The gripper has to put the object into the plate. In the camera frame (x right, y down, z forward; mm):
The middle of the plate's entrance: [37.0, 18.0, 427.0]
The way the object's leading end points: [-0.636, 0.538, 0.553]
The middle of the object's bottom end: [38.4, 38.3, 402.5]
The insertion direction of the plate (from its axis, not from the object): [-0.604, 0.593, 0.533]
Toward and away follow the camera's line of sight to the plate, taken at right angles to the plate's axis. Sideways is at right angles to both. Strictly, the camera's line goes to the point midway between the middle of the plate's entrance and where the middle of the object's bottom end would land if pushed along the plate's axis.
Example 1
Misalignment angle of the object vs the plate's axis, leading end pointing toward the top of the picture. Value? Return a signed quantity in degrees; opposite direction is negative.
+4
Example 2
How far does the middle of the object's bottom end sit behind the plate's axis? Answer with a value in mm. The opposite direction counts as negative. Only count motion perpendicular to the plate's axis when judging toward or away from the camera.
-25.5
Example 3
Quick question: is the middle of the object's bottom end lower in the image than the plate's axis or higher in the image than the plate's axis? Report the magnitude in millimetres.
Lower, 19.0 mm
